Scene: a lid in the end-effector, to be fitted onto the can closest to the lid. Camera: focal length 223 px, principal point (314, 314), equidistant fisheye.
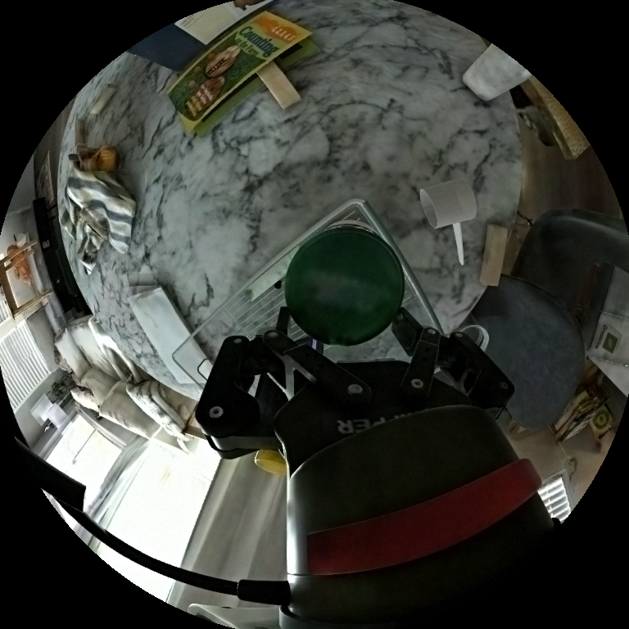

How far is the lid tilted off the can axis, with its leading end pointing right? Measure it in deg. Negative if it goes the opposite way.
-12
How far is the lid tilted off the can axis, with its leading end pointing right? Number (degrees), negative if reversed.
-12
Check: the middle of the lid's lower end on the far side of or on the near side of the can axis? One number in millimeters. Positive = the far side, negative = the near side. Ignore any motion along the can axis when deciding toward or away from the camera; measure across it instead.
-1.7
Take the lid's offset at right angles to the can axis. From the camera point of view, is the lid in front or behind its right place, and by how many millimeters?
In front, 1.7 mm
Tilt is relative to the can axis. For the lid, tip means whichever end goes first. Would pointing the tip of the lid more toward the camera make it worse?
No
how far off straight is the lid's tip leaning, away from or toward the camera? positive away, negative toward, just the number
+8°
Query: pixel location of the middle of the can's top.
(347, 271)
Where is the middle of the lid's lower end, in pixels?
(346, 289)
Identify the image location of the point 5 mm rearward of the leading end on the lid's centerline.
(347, 290)
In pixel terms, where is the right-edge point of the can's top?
(395, 278)
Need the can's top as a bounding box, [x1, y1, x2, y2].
[300, 223, 395, 313]
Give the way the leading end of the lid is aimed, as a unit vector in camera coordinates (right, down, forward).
[-0.05, -0.37, 0.93]
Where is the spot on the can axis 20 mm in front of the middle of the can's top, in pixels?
(347, 279)
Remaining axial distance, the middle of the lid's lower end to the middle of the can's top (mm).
Can't tell exactly from this far: roughly 33 to 54 mm. A closer look would settle it.
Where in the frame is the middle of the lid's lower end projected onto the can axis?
(345, 291)
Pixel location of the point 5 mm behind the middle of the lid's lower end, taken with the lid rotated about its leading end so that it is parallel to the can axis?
(345, 291)
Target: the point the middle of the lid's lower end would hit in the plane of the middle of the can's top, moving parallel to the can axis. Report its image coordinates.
(348, 269)
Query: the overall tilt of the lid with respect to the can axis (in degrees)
15 degrees
